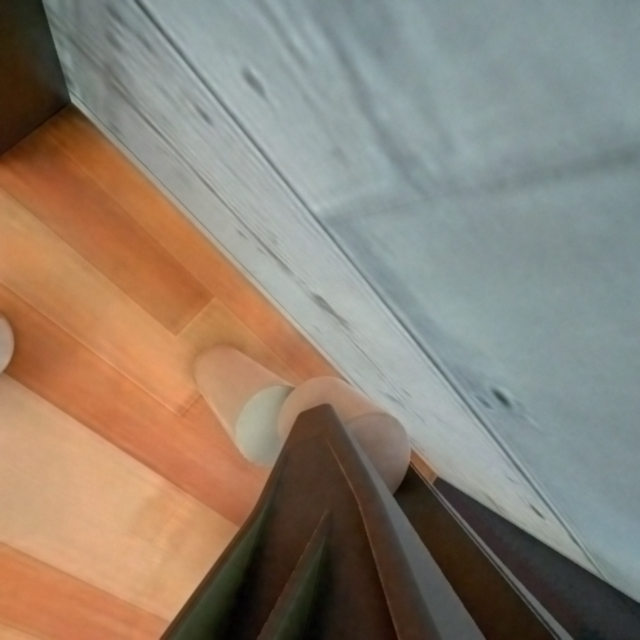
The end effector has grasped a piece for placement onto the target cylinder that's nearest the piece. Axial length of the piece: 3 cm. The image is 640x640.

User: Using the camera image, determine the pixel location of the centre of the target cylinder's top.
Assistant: (276, 426)
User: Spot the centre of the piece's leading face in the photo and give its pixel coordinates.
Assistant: (320, 418)
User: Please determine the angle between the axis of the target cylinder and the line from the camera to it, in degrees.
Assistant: 29°
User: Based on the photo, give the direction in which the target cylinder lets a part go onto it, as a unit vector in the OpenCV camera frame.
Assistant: [-0.45, -0.10, 0.89]
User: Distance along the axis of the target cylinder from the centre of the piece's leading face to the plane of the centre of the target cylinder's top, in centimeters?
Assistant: 1.51 cm
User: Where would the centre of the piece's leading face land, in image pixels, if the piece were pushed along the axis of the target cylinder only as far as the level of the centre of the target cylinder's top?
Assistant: (301, 405)
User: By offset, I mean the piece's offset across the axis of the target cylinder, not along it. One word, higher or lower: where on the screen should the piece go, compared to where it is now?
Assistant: lower
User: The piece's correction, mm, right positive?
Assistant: -9.3 mm
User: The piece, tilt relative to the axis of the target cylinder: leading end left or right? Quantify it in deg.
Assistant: Right, 4°
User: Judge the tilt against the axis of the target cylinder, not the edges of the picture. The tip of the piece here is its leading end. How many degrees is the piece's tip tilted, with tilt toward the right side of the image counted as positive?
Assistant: 4°
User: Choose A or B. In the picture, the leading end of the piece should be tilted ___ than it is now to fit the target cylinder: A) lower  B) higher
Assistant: A
